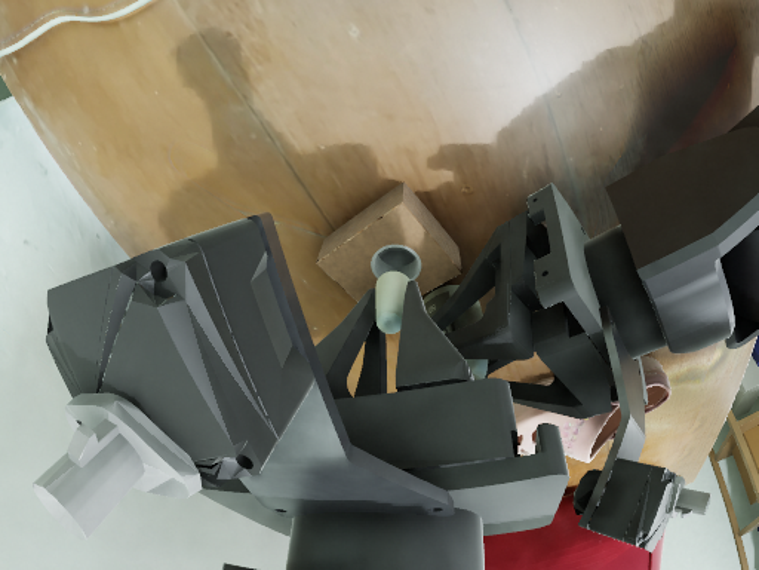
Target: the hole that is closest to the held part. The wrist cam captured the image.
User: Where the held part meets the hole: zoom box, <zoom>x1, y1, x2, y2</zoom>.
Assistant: <zoom>340, 200, 510, 370</zoom>
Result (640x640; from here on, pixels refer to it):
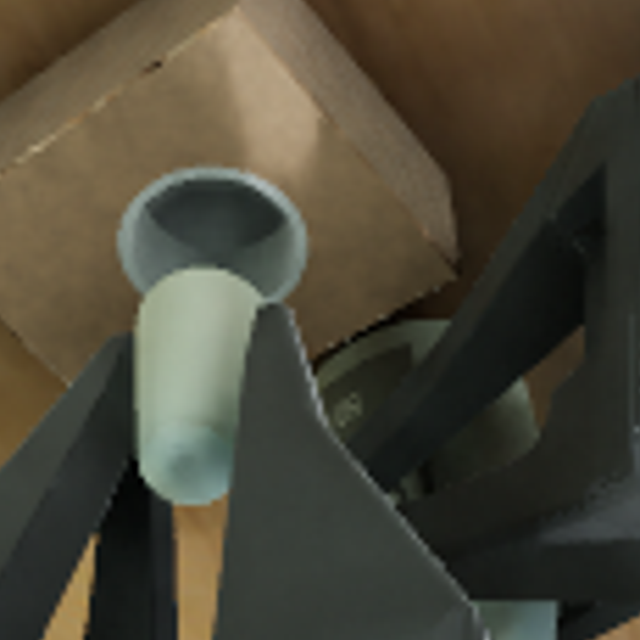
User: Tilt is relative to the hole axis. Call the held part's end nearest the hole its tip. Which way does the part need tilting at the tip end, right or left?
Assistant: Left
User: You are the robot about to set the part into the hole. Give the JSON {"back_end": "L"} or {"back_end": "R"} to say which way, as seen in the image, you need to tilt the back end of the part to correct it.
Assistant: {"back_end": "R"}
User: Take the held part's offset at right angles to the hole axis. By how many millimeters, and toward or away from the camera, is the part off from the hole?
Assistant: 4.3 mm toward the camera.
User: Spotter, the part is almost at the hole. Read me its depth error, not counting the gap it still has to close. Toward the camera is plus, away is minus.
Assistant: +4.3 mm
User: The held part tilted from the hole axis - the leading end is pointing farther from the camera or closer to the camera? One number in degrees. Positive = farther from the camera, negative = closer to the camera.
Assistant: 13.4
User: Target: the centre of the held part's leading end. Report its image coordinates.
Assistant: (205, 331)
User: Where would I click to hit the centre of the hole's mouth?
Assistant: (212, 247)
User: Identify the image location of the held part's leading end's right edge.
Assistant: (274, 340)
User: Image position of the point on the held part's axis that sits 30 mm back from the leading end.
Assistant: (172, 453)
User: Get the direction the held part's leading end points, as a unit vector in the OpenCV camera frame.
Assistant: [0.15, -0.42, 0.90]
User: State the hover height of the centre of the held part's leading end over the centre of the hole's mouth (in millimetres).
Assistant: 23.6 mm
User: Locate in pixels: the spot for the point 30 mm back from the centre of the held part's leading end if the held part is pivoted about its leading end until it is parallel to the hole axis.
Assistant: (190, 508)
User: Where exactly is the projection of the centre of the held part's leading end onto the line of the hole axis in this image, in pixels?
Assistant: (203, 358)
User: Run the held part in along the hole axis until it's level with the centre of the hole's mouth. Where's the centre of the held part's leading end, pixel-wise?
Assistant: (215, 221)
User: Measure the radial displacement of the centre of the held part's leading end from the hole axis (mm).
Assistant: 4.3 mm
